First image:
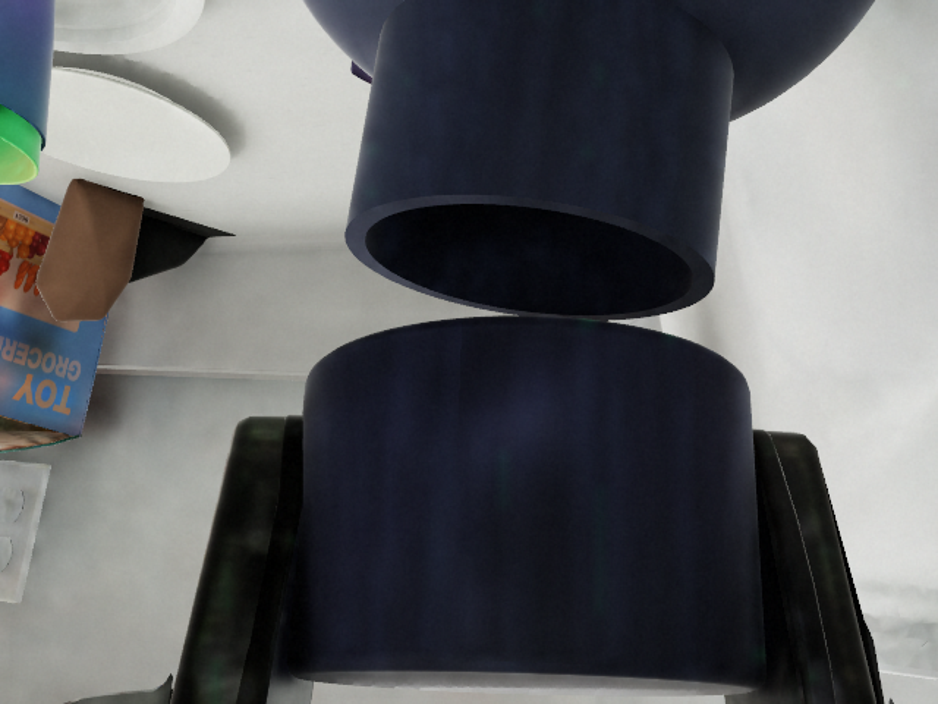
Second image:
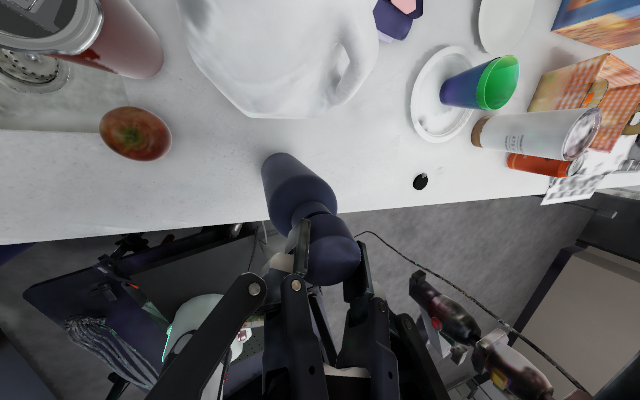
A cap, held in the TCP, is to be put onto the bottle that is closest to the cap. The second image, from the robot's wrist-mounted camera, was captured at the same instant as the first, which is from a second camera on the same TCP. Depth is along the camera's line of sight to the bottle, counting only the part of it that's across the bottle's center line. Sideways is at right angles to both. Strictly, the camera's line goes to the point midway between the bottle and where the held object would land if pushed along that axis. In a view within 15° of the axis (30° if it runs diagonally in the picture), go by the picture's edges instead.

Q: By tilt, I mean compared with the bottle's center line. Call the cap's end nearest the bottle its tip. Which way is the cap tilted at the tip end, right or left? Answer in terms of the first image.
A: Left

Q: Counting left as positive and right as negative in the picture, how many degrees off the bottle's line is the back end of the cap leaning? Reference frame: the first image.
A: -6°

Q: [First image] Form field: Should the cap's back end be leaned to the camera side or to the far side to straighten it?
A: The back end should be leaned 6° to the far side.

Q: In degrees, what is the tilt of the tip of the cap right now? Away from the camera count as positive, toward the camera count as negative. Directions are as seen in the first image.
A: +6°

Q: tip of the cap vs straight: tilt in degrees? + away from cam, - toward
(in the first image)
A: +6°

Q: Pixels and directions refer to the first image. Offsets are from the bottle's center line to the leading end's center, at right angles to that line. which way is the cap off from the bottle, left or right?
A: right

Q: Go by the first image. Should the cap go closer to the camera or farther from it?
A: Closer
